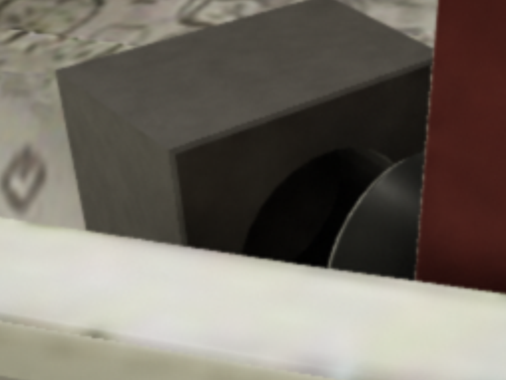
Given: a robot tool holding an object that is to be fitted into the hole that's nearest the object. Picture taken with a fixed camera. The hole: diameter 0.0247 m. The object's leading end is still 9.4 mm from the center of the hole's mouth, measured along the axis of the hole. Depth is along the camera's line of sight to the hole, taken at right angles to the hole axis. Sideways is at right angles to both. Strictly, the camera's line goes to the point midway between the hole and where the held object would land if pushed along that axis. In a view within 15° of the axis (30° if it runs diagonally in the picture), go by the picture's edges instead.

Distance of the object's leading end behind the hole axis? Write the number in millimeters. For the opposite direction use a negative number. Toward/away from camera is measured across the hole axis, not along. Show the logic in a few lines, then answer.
Leading end at (384, 237), hole at (329, 243)
Gap along the axis ≈ 9.4 mm
Pushed straight in, it lands at (333, 203)
Its miss has a component of 19.6 px toward the viewer
Scale that way ≈ 5.86 px/mm
Offset = 19.6 / 5.86 = 3.3 mm
Final answer: -3.3
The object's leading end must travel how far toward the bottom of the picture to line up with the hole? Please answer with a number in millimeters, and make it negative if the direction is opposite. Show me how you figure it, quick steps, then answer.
Leading end at (384, 237), hole at (329, 243)
Gap along the axis ≈ 9.4 mm
Pushed straight in, it lands at (333, 203)
Its miss has a component of 35.1 px toward the top of the picture
Scale that way ≈ 8.44 px/mm
Offset = 35.1 / 8.44 = 4.2 mm
Final answer: 4.2
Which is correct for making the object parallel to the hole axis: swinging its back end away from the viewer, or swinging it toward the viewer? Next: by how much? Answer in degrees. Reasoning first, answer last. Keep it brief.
If it were straight, the object would be seen about 49° from end-on
It's seen about 64° from end-on
Its back end leans 64 - 49 = 15° away from the viewer, so its leading end points toward the viewer
Final answer: 15° toward
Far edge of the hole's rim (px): (385, 279)
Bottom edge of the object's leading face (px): (330, 325)
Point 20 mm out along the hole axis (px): (440, 319)
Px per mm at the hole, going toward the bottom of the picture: 8.4
